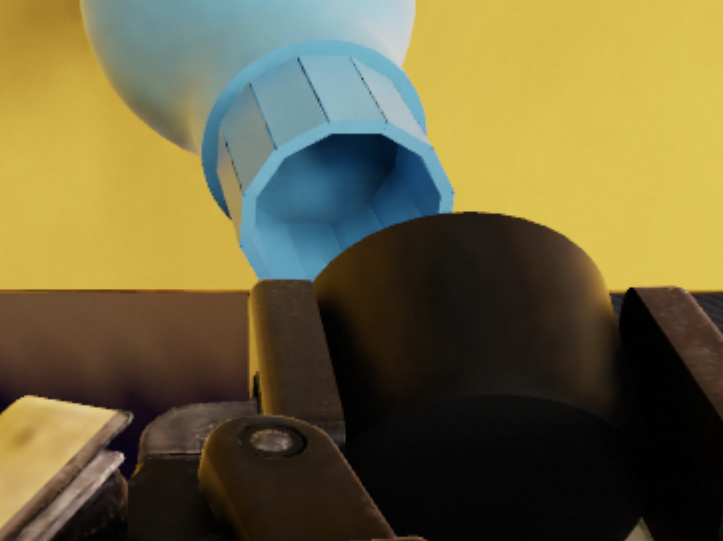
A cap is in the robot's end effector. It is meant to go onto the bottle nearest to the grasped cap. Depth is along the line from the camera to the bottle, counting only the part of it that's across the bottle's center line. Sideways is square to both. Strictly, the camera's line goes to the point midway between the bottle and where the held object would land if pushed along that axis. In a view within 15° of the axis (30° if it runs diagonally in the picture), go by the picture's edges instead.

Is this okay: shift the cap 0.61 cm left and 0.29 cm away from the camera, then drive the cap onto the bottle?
No. Swing the cap's rear end 12° right and 10° towards the camera, pivoting on its leading end. Then make that move, and slide it straight on.
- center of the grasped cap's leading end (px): (451, 327)
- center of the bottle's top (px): (347, 220)
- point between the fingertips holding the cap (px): (453, 352)
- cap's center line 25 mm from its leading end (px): (478, 494)
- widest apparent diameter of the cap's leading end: 316 px
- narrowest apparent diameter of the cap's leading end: 214 px
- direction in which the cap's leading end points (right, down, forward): [0.01, -0.68, 0.73]
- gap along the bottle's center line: 3.89 cm
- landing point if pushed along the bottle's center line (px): (377, 185)
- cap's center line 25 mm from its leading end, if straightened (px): (514, 451)
